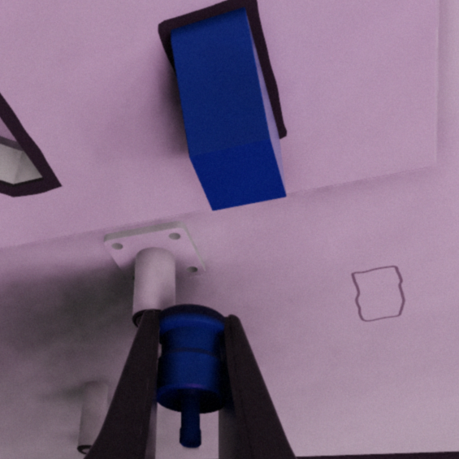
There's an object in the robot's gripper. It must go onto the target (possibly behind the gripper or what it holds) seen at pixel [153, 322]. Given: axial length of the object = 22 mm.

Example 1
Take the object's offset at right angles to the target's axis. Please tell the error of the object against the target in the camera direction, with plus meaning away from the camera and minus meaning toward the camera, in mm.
-1.9 mm
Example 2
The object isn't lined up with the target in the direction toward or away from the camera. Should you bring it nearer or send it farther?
Farther
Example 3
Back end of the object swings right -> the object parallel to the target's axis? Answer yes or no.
Yes
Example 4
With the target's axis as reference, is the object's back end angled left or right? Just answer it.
Left
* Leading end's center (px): (190, 321)
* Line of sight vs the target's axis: 62.1°
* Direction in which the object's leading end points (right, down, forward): [0.11, -0.72, 0.68]
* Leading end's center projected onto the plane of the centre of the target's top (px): (190, 318)
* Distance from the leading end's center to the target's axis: 0.0072 m
